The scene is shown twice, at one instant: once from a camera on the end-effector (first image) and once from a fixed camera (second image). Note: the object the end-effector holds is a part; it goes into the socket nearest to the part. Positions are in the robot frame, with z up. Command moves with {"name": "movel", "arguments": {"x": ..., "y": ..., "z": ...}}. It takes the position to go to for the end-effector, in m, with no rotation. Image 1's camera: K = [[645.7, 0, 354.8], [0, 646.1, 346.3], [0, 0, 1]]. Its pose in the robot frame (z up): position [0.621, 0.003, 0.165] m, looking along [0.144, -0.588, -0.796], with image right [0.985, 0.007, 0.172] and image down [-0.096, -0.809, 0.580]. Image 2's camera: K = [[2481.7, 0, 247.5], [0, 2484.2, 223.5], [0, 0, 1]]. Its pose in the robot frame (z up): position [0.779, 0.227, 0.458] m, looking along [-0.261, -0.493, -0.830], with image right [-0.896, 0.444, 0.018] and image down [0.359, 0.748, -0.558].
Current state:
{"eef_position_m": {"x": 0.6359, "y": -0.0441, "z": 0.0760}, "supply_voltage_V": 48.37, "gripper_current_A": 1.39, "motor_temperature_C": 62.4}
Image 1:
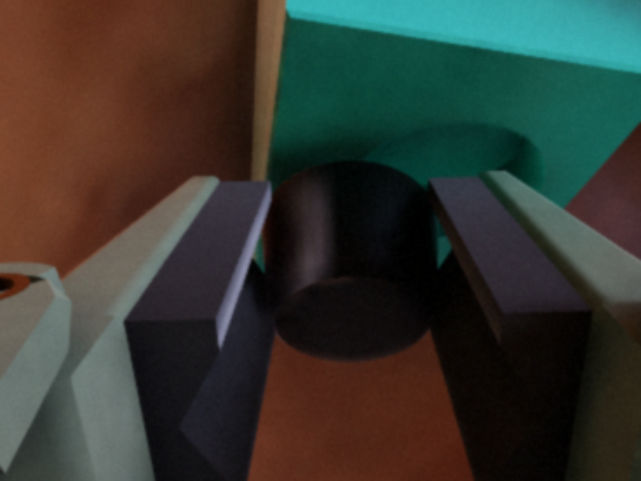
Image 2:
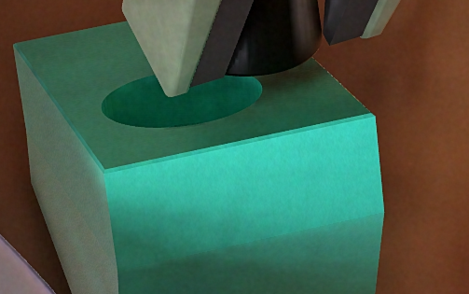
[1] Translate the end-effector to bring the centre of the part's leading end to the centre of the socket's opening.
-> {"name": "movel", "arguments": {"x": 0.6531, "y": -0.0398, "z": 0.0728}}
